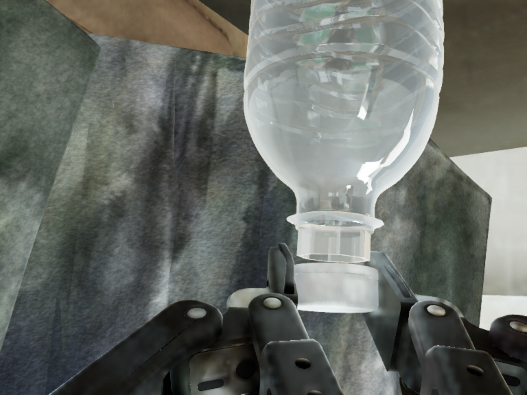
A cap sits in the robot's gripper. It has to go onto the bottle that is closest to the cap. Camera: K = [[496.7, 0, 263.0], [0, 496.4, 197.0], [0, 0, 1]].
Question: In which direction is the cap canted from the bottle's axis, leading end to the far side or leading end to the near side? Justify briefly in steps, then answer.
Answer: If it were straight, the cap would be seen about 85° from end-on
It's seen about 81° from end-on
Its back end leans 85 - 81 = 4° to the near side, so its leading end points to the far side
=> Far side
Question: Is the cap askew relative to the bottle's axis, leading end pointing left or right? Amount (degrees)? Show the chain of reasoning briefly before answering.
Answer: Leading end at (331, 270)
10 mm back along its center line: (331, 302)
If it were straight, that would be at (330, 302)
The difference has a component of 1.0 px right
At about 3.26 px/mm, that's 1.0 / 3.26 = 0.3 mm
Its back end leans asin(0.3 / 10) = 2° that way, so its leading end points left
=> 2 degrees left
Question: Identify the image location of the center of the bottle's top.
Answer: (333, 258)
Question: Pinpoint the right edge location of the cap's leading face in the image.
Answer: (378, 271)
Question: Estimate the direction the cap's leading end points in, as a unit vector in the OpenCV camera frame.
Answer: [0.05, -0.96, 0.29]
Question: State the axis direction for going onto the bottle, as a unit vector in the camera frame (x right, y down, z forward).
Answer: [0.07, -0.97, 0.23]
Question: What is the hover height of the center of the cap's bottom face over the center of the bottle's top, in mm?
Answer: 3.9
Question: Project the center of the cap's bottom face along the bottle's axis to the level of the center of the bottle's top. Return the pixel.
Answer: (332, 257)
